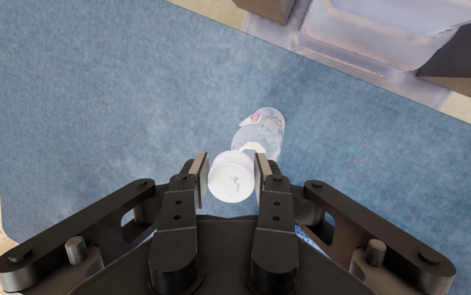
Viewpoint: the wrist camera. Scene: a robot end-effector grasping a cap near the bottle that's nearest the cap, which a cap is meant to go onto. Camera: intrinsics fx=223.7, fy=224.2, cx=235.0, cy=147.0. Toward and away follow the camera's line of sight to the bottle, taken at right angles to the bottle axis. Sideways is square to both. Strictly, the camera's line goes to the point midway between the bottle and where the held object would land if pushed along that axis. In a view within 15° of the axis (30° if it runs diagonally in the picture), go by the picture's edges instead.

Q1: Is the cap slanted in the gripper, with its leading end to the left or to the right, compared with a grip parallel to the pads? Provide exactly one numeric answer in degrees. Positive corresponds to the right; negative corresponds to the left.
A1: 5
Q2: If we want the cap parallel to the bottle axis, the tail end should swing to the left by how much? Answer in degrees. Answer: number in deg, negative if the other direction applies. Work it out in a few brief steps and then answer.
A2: Leading end at [233, 169]
20 mm back along its center line: [230, 182]
If it were straight, that would be at [226, 180]
The difference has a component of 4.8 px to the right
At about 1.45 px/mm, that's 4.8 / 1.45 = 3.3 mm
Its tail end leans asin(3.3 / 20) = 9° that way, so its leading end points to the left
Answer: 9
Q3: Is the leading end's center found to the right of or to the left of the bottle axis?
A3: Left
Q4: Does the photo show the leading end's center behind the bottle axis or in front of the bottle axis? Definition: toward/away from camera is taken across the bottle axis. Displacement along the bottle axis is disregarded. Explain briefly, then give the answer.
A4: Leading end at [233, 169], bottle at [249, 160]
Gap along the axis ≈ 40.3 mm
Pushed straight on, it lands at [243, 152]
Its miss has a component of 4.7 px toward the viewer
Scale that way ≈ 0.97 px/mm
Offset = 4.7 / 0.97 = 4.8 mm
Answer: In front
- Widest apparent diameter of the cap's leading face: 42 px
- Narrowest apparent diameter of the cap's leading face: 38 px
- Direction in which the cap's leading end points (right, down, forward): [0.08, -0.37, 0.92]
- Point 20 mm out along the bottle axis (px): [245, 168]
